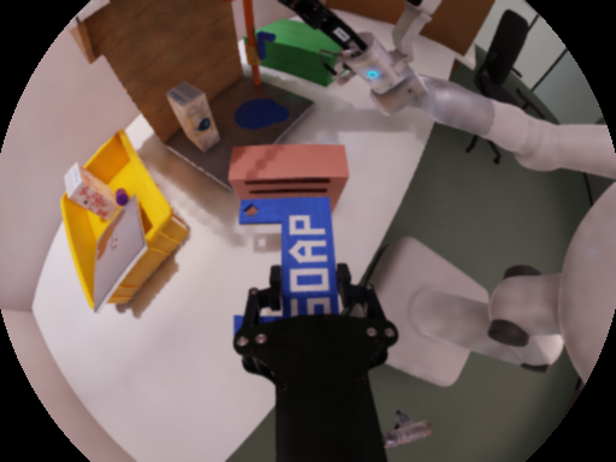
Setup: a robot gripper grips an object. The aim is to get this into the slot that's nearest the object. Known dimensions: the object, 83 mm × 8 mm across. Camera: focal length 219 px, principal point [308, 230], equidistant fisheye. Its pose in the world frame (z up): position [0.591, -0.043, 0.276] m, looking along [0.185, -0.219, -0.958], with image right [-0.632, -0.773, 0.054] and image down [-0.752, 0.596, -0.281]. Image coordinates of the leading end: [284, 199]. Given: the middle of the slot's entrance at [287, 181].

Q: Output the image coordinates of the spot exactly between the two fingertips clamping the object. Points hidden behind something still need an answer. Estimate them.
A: [309, 275]
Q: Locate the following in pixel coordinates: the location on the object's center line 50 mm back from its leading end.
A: [284, 250]
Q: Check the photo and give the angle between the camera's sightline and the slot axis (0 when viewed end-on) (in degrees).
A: 61°
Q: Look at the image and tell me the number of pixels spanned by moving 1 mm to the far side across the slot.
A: 0.5
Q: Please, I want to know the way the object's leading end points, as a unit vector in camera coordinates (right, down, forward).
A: [-0.04, -0.92, 0.39]
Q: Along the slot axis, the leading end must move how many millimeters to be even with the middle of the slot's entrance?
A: 20 mm
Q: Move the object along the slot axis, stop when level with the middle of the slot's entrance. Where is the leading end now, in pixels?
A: [284, 181]
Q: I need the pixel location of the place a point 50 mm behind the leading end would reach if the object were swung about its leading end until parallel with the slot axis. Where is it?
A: [285, 252]
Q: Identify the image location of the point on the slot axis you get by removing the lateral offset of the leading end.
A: [287, 200]
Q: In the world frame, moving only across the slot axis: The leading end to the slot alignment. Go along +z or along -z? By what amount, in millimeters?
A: Hard to tell from this view: probably between 3 mm -z and 8 mm +z. A closer look or another angle would help.
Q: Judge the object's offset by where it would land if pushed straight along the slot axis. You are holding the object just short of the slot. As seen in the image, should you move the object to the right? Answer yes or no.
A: Yes
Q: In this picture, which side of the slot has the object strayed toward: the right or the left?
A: It has strayed toward the left.
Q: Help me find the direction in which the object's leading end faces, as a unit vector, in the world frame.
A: [0.79, -0.60, -0.12]
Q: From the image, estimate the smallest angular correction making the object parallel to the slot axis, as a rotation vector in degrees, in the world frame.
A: [-4, -5, 1]
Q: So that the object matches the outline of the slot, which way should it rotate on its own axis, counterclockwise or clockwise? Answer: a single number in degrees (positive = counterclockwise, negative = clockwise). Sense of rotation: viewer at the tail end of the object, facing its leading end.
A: -1
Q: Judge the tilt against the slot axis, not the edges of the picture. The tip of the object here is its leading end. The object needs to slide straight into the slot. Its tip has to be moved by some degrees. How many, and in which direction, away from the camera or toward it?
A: 7 degrees, toward the camera.
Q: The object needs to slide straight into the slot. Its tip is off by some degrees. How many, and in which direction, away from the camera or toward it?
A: 7 degrees, away from the camera.
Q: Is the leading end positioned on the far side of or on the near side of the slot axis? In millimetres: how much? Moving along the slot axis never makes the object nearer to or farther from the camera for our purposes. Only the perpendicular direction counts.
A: Can't tell exactly from this view: probably between 4 mm to the near side and 7 mm to the far side. A closer look or another angle would help.
